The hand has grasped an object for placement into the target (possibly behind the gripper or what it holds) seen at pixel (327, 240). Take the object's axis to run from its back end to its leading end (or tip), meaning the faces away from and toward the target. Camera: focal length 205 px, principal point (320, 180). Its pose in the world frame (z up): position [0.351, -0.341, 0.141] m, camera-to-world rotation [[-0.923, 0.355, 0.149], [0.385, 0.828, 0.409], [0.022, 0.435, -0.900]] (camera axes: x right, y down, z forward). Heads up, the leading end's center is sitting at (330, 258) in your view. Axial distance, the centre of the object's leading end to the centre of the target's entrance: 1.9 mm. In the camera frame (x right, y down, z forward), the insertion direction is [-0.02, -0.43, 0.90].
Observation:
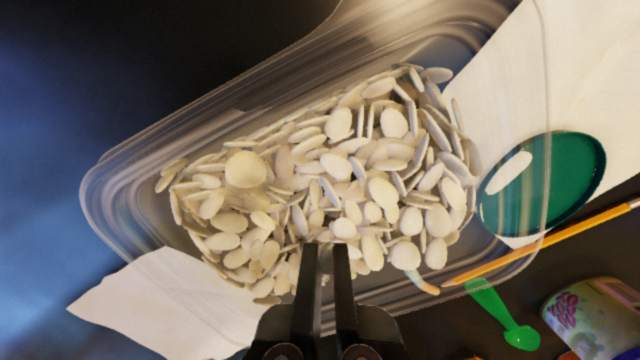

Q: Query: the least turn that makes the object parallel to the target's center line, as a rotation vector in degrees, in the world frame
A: [5, -1, 0]
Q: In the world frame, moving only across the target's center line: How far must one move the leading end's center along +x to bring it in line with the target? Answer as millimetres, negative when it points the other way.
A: -2
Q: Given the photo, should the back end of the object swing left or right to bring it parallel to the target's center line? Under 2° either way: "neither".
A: neither
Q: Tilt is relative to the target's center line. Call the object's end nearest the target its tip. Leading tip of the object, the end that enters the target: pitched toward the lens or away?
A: Toward the lens
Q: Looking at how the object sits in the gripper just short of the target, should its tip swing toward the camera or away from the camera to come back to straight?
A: Its tip should swing 5° away from the camera.
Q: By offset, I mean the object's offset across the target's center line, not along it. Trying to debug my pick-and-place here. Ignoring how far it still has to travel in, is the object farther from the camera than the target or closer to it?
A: Farther
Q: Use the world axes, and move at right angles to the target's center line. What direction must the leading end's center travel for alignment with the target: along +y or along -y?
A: -y
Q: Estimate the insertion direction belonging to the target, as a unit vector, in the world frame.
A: [0.00, 0.00, -1.00]
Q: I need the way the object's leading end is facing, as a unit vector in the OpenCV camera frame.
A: [-0.04, -0.51, 0.86]
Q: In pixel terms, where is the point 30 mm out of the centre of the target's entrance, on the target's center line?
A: (332, 305)
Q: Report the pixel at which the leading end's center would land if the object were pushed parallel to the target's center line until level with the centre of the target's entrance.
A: (329, 254)
